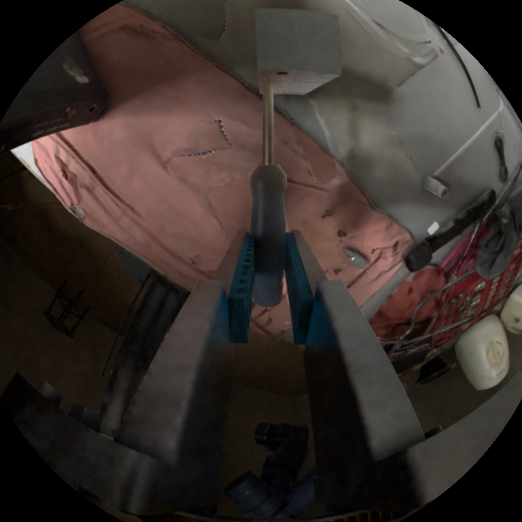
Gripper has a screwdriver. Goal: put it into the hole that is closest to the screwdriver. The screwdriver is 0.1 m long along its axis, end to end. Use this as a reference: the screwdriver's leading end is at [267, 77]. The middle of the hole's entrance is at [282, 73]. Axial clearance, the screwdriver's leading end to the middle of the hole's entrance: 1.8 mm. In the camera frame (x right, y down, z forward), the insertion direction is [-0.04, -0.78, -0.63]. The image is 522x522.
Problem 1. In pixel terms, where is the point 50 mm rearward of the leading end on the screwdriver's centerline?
[268, 199]
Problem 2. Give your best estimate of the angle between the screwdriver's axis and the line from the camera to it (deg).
66°
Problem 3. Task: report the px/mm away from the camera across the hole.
0.6
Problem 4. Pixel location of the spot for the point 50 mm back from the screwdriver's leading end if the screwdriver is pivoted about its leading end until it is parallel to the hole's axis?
[270, 193]
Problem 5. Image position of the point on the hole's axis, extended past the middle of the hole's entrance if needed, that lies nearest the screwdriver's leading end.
[282, 77]
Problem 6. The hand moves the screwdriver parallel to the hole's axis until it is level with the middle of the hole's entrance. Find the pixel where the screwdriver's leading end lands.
[267, 73]
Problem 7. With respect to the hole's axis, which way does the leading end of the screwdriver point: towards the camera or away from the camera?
Away
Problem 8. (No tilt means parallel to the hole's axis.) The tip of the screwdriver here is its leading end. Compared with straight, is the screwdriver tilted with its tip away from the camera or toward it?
It's tilted with its tip away from the camera.
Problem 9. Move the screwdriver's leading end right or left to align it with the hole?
Right
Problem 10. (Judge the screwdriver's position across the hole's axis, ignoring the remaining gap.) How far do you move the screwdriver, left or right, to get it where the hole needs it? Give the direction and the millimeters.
6 mm right
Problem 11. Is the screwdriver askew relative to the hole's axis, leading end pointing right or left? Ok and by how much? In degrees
Right, 1°
